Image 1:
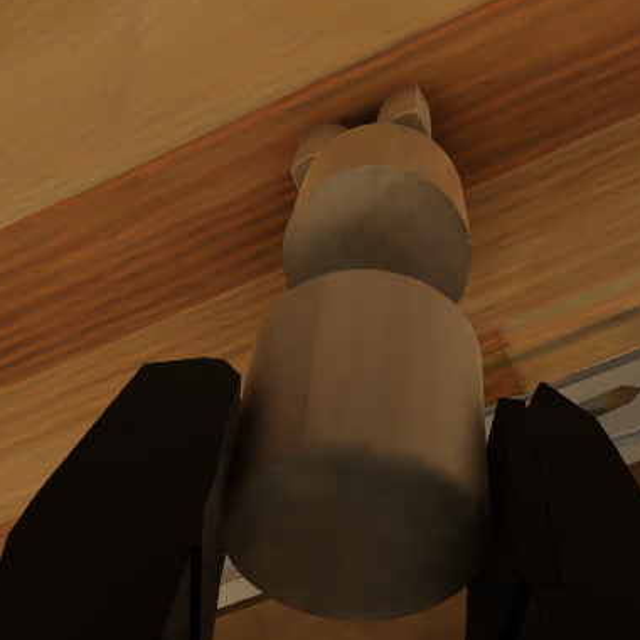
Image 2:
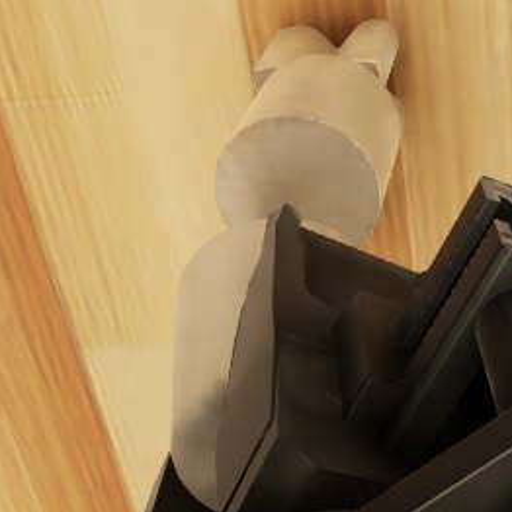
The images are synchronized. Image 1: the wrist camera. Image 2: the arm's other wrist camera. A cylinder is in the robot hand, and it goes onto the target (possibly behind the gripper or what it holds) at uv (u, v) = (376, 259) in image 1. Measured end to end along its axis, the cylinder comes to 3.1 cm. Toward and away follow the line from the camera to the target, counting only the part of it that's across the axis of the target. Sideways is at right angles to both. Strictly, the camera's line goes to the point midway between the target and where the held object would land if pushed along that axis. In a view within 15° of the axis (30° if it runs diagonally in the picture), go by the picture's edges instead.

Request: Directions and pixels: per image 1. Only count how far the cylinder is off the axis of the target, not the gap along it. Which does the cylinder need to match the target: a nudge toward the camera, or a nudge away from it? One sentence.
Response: It needs a nudge toward the camera.
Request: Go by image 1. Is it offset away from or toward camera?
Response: Away
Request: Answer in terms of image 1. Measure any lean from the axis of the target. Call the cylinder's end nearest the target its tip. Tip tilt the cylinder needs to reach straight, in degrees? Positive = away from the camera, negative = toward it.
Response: +16°
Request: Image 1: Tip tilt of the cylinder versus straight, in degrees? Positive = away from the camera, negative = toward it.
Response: -16°
